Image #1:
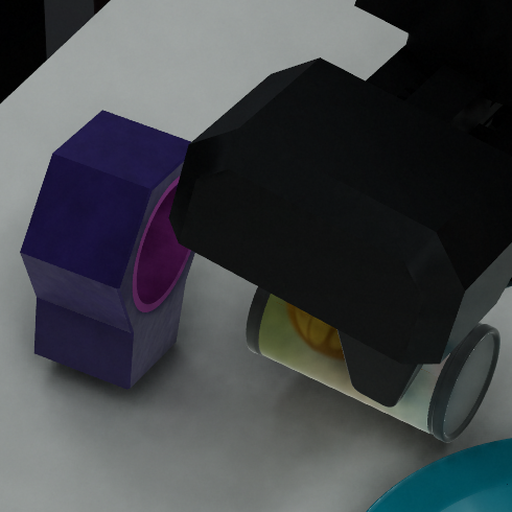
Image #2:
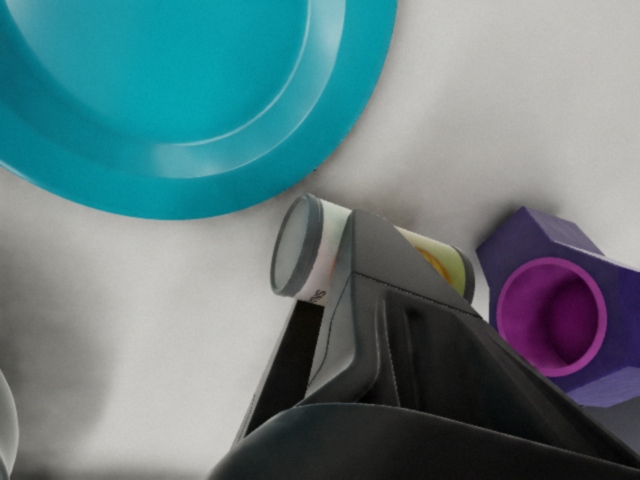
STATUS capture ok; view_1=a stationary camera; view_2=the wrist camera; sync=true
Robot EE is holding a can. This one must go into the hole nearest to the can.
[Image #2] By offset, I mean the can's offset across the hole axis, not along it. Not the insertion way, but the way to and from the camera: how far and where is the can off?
17.0 mm too far from the camera
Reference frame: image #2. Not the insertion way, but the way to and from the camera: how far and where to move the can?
17.0 mm closer to the camera
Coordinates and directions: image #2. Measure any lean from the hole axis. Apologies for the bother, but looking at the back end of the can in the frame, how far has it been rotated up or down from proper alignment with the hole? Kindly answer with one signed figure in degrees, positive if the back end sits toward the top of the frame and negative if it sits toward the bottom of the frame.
+3°
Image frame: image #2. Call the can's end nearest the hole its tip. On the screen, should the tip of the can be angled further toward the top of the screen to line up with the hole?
Yes
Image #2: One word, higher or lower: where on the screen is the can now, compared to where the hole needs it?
higher
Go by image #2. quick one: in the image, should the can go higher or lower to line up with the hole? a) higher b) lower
b
